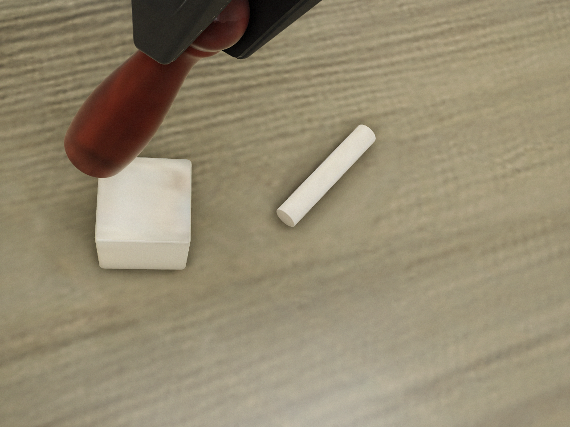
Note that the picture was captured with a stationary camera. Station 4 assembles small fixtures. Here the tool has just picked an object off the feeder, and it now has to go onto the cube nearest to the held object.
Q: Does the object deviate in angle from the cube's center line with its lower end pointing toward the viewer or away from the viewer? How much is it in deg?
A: Toward, 3°
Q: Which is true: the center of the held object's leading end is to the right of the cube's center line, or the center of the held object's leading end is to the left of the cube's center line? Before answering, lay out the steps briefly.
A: Lower end at [95, 150], cube at [144, 197]
Gap along the axis ≈ 38.2 mm
Pushed straight on, it lands at [103, 203]
Its miss has a component of 41.6 px to the left
Scale that way ≈ 3.24 px/mm
Offset = 41.6 / 3.24 = 12.8 mm
Final answer: Left
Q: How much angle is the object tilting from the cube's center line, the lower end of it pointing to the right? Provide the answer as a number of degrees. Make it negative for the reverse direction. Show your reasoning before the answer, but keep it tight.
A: Lower end at [95, 150]
30 mm back along its center line: [140, 90]
If it were straight, that would be at [86, 93]
The difference has a component of 53.5 px to the right
At about 4.3 px/mm, that's 53.5 / 4.3 = 12.4 mm
Its tail end leans asin(12.4 / 30) = 24° that way, so its lower end points to the left
Final answer: -24
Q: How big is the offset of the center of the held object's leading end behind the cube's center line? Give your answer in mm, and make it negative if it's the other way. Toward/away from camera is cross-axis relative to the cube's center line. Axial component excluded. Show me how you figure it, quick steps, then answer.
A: Lower end at [95, 150], cube at [144, 197]
Gap along the axis ≈ 38.2 mm
Pushed straight on, it lands at [103, 203]
Its miss has a component of 2.8 px toward the viewer
Scale that way ≈ 2.93 px/mm
Offset = 2.8 / 2.93 = 1.0 mm
Final answer: -1.0
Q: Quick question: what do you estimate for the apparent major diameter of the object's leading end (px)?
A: 68 px
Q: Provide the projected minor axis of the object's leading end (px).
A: 53 px
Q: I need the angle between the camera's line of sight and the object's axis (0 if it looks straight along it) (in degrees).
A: 37°
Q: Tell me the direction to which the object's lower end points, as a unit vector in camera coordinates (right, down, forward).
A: [-0.54, 0.42, 0.73]
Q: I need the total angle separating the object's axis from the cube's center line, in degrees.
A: 25°
